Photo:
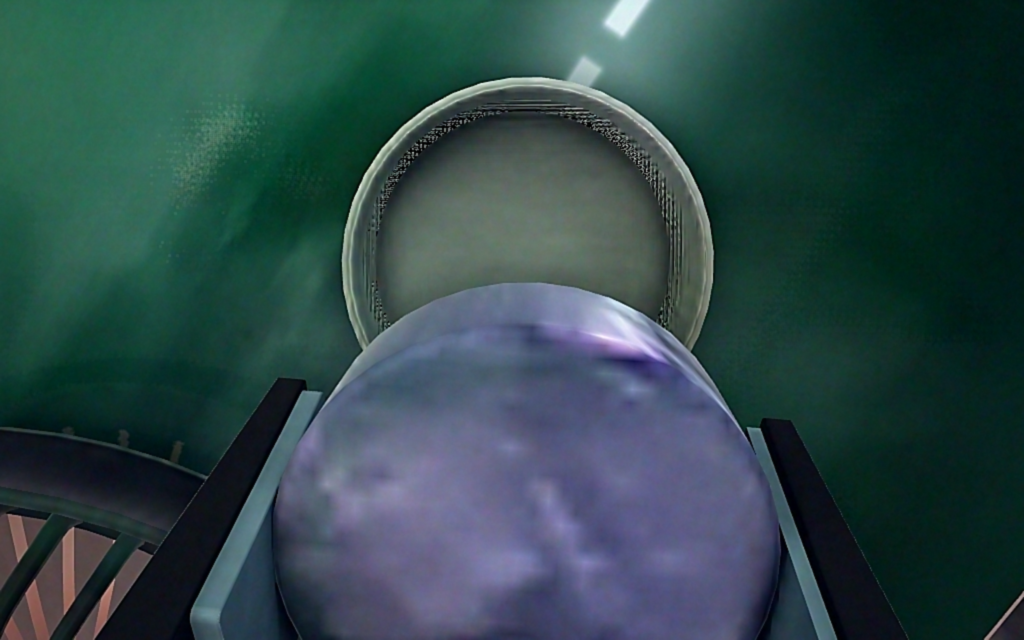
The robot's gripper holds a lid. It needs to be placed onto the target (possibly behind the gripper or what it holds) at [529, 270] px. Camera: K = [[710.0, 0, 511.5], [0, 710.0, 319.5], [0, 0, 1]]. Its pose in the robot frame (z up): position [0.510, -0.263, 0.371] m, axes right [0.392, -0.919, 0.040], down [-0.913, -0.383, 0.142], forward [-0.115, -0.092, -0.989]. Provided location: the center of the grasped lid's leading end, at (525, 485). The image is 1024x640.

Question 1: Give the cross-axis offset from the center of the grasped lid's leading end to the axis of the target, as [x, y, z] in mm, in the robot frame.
[29.0, 11.2, 0.0]
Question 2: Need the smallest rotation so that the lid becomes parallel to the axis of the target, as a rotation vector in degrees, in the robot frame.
[0, 11, 0]
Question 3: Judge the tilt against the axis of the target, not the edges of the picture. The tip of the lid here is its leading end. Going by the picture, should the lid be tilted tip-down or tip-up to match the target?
tip-down
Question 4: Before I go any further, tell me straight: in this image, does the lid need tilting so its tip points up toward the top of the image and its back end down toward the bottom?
No
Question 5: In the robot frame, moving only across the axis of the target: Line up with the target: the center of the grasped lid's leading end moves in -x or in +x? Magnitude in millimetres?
+x, 29.0 mm
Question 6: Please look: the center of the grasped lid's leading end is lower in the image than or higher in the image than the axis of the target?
Lower
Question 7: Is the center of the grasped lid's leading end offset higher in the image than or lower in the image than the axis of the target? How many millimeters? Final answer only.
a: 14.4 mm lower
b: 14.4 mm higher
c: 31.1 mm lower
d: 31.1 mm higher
c
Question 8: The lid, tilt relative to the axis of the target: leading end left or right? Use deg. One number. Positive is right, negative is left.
4
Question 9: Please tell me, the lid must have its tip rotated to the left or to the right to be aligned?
To the left.
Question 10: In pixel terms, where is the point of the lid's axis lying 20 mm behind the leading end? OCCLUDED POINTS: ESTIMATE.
(522, 572)
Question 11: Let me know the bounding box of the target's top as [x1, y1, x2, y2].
[342, 77, 713, 449]
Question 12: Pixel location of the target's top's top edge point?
(530, 75)
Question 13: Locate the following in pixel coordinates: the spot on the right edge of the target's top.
(715, 269)
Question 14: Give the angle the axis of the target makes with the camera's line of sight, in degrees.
6°
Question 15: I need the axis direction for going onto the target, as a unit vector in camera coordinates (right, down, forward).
[-0.04, -0.14, 0.99]
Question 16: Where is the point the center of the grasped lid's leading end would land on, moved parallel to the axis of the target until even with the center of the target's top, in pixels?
(522, 461)
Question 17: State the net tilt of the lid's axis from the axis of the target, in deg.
11°
